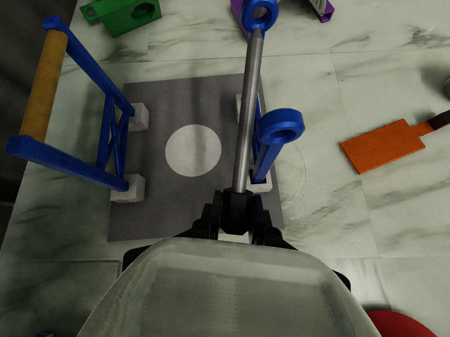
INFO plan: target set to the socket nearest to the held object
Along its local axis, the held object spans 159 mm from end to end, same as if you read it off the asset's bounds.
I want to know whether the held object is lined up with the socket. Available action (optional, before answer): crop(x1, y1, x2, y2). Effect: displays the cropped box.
crop(200, 0, 300, 100)
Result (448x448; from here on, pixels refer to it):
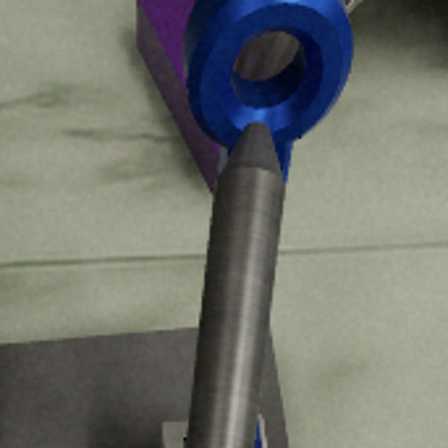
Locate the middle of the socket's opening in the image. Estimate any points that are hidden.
(270, 82)
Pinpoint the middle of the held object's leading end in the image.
(256, 127)
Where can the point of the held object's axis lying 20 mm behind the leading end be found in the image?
(242, 254)
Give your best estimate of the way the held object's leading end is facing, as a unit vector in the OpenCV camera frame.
[0.10, -0.99, -0.14]
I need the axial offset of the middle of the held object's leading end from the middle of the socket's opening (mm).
9.0
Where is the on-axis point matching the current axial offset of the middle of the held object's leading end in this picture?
(277, 121)
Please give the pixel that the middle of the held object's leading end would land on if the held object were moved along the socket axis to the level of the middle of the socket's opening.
(250, 88)
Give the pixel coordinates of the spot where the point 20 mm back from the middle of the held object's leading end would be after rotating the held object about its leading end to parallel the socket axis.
(272, 218)
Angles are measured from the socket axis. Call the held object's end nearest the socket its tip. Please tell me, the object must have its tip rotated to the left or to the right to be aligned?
To the left.
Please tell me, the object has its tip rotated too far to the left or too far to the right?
Too far to the right.
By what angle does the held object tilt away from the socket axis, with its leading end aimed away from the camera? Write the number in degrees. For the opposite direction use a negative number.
-22
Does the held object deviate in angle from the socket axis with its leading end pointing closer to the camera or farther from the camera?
Closer
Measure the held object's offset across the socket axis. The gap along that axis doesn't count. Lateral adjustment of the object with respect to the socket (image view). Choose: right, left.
Right
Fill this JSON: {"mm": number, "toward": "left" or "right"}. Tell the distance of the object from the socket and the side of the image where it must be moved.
{"mm": 3.4, "toward": "right"}
